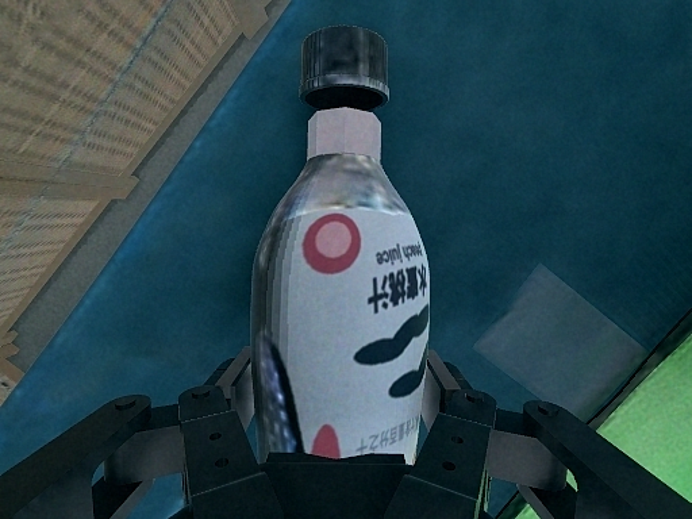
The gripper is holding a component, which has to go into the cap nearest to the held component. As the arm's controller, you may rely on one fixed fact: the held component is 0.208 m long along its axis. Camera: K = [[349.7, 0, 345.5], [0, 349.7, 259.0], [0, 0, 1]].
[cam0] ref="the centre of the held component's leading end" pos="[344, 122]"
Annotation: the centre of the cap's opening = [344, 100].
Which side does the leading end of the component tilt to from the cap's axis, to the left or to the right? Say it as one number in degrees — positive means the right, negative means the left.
1
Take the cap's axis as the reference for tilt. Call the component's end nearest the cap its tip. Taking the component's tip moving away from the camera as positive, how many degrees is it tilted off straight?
5°
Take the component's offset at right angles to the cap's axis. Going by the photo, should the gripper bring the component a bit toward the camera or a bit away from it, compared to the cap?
A bit toward the camera, 3 mm.
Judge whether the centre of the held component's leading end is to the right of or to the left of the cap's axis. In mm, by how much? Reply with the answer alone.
0 mm
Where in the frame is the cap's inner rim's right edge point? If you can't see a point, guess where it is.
[383, 100]
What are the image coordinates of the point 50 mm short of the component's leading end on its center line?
[341, 251]
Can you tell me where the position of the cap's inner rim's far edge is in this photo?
[344, 112]
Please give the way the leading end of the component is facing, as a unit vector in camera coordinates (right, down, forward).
[0.02, -1.00, -0.03]
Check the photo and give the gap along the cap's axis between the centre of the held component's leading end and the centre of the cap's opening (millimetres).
7 mm
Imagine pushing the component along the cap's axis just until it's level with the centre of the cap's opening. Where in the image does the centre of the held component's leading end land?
[344, 103]
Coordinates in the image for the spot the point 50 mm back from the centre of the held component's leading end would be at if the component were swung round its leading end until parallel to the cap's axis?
[343, 251]
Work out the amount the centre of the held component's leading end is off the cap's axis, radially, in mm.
3 mm
